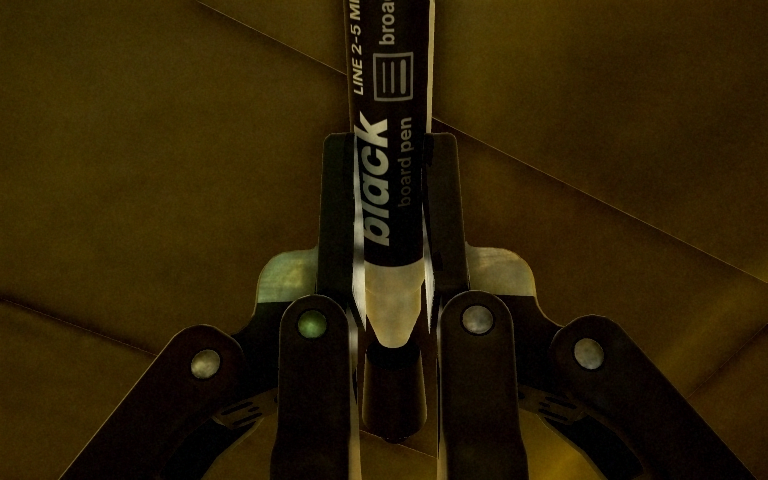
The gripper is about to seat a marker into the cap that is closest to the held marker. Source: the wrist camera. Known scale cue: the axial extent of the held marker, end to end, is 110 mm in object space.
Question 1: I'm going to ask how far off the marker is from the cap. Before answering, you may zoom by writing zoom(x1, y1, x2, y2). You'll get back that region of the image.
zoom(200, 170, 490, 460)
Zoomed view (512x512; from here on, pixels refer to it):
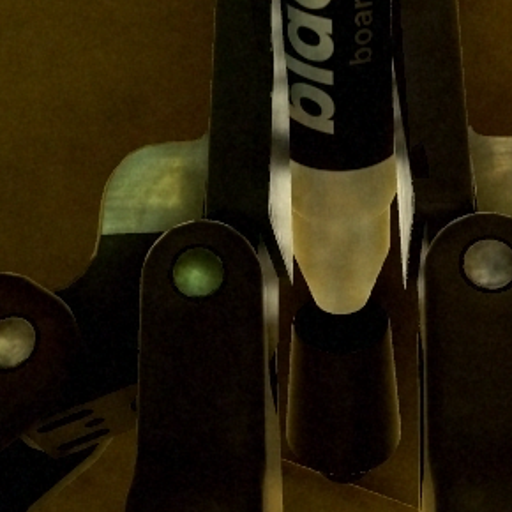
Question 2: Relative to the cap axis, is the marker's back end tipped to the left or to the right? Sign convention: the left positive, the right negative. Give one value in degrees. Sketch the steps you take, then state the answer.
Leading end at (341, 296)
30 mm back along its center line: (339, 127)
If it were straight, that would be at (337, 125)
The difference has a component of 1.8 px to the right
At about 7.24 px/mm, that's 1.8 / 7.24 = 0.2 mm
Its back end leans asin(0.2 / 30) = 0° that way
Answer: 0
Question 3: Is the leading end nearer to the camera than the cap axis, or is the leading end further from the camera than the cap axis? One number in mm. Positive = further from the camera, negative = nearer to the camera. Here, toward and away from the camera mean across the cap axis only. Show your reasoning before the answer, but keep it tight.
Leading end at (341, 296), cap at (341, 323)
Gap along the axis ≈ 7.1 mm
Pushed straight in, it lands at (341, 333)
Its miss has a component of 10.0 px nearer to the camera
Scale that way ≈ 4.2 px/mm
Offset = 10.0 / 4.2 = 2.4 mm
Answer: -2.4
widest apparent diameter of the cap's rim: 94 px
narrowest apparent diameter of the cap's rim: 61 px
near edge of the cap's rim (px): (341, 354)
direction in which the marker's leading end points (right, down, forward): [0.02, 0.86, 0.52]
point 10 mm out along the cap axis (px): (339, 271)
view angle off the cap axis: 50 degrees
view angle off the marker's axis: 50 degrees
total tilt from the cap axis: 2 degrees
